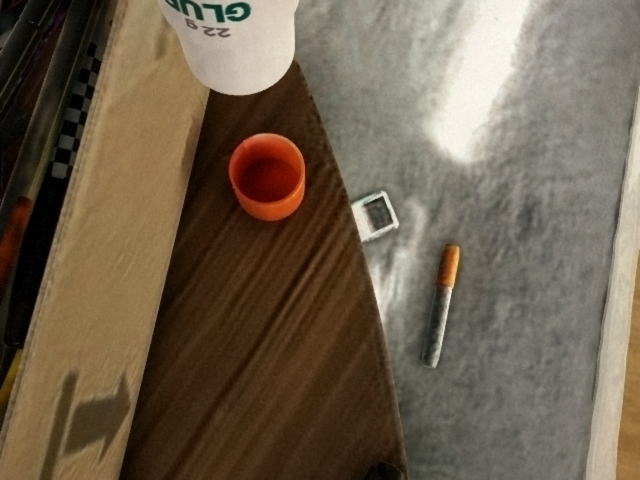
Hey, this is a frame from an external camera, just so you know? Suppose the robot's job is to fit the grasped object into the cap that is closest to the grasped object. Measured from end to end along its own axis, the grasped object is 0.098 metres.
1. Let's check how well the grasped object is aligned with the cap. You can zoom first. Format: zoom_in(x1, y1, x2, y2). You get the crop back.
zoom_in(50, 0, 390, 340)
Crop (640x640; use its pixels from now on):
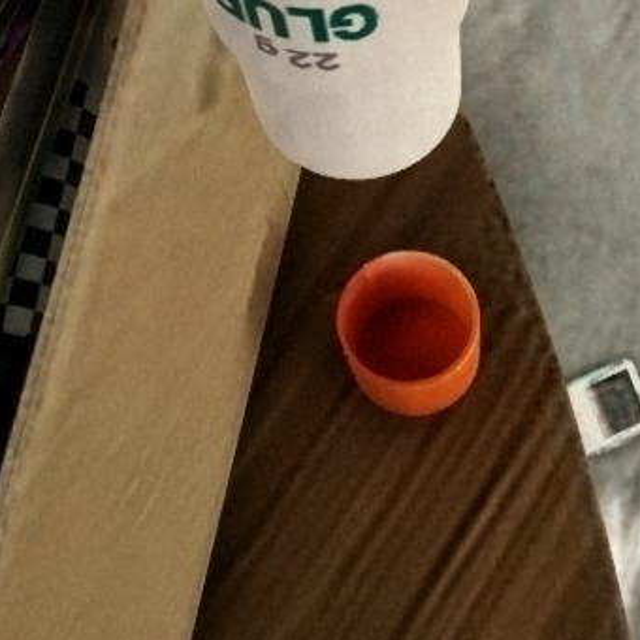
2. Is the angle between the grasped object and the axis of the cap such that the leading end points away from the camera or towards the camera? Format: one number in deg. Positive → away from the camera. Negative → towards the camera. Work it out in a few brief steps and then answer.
If it were straight, the grasped object would be seen about 28° from end-on
It's seen about 33° from end-on
Its rear end leans 33 - 28 = 5° away from the camera, so its leading end points towards the camera
So: -5
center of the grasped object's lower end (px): (357, 86)
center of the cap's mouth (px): (407, 318)
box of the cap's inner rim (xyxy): [341, 255, 473, 381]
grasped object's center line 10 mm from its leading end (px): (348, 32)
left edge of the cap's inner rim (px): (342, 331)
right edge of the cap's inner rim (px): (472, 305)
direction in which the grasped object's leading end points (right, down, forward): [-0.02, 0.27, 0.96]
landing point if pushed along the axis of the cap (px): (405, 317)
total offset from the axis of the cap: 0.4 mm
